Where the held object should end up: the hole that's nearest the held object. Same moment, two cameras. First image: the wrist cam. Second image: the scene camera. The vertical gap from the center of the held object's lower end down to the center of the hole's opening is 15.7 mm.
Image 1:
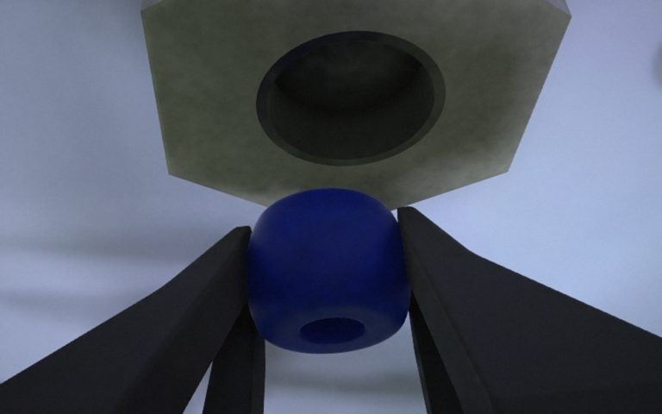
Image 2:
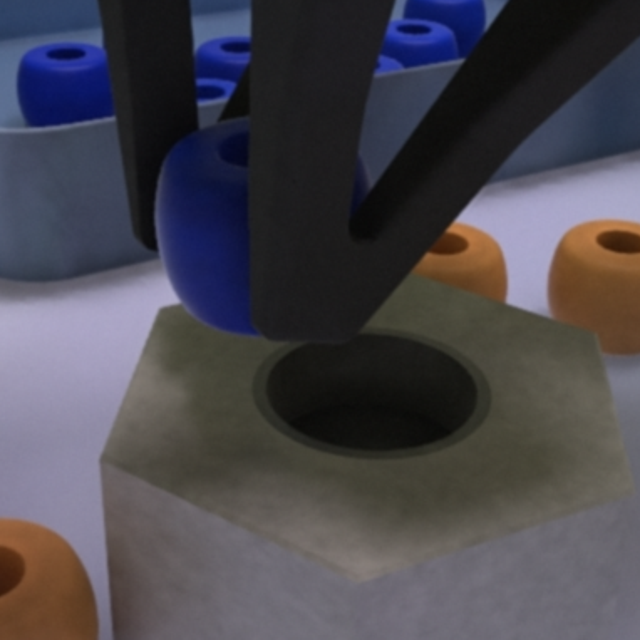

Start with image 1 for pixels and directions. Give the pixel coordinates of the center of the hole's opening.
(351, 105)
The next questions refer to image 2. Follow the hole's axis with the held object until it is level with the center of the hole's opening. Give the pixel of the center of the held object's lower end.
(271, 390)
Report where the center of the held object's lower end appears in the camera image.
(272, 292)
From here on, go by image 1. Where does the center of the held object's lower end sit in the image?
(324, 220)
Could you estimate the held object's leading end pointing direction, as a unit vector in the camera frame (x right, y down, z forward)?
[-0.07, -0.85, 0.52]
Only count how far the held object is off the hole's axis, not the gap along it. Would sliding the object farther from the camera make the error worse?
Yes
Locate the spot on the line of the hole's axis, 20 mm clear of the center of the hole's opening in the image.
(361, 194)
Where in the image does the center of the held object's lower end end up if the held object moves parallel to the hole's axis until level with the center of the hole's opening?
(319, 154)
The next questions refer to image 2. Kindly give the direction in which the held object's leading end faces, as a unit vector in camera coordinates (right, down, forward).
[0.04, 0.86, 0.51]
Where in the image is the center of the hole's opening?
(371, 387)
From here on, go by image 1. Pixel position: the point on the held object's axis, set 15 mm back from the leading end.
(329, 297)
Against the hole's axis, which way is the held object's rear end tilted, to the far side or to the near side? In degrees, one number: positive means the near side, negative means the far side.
-5
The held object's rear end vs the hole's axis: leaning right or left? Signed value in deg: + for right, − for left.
0
